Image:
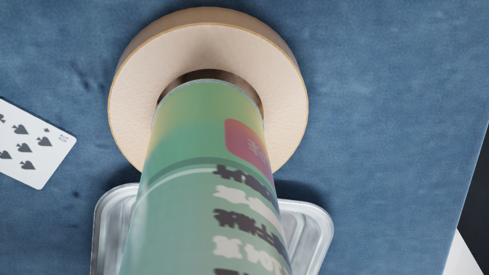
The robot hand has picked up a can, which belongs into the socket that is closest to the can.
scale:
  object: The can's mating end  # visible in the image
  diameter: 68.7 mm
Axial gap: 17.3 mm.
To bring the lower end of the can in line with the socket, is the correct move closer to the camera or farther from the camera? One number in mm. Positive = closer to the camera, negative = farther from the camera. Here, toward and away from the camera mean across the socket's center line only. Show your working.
Leading end at [208, 131], socket at [209, 117]
Gap along the axis ≈ 17.3 mm
Pushed straight in, it lands at [207, 116]
Its miss has a component of 1.5 px closer to the camera
Scale that way ≈ 1.32 px/mm
Offset = 1.5 / 1.32 = 1.1 mm
Answer: -1.1

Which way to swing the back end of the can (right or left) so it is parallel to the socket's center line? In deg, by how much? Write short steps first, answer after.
Leading end at [208, 131]
50 mm back along its center line: [207, 172]
If it were straight, that would be at [209, 182]
The difference has a component of 1.4 px left
At about 1.88 px/mm, that's 1.4 / 1.88 = 0.7 mm
Its back end leans asin(0.7 / 50) = 1° that way, so its leading end points right
Answer: right, 1°

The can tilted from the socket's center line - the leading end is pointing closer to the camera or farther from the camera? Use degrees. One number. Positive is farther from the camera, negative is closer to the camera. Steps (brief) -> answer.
Leading end at [208, 131]
50 mm back along its center line: [207, 172]
If it were straight, that would be at [209, 182]
The difference has a component of 9.2 px closer to the camera
At about 1.48 px/mm, that's 9.2 / 1.48 = 6.2 mm
Its back end leans asin(6.2 / 50) = 7° that way, so its leading end points farther from the camera
Answer: 7
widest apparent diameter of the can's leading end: 112 px
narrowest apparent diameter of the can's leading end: 100 px
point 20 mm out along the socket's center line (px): [210, 135]
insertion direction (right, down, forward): [-0.07, -0.56, 0.83]
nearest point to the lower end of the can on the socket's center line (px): [210, 132]
